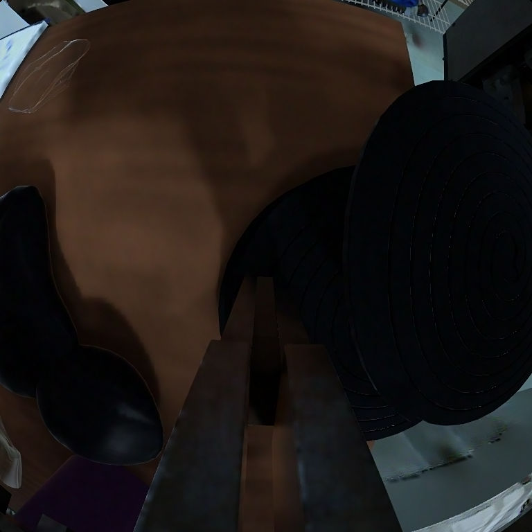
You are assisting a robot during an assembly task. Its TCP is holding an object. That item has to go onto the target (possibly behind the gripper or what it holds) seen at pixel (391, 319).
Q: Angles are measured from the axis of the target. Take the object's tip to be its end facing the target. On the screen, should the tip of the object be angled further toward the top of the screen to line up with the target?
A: No
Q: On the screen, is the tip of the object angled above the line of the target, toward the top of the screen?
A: Yes
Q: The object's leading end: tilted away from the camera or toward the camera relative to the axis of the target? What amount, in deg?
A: toward, 1.2 deg
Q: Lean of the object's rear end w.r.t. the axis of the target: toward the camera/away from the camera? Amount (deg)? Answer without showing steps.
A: away, 1.2 deg
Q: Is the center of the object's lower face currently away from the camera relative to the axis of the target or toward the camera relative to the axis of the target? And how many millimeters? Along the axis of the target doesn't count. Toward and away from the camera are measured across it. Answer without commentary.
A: away, 24.7 mm
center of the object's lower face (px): (501, 257)
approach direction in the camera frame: [-0.02, -0.03, 1.00]
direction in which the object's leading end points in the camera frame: [-0.04, -0.06, 1.00]
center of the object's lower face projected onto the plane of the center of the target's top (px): (450, 256)
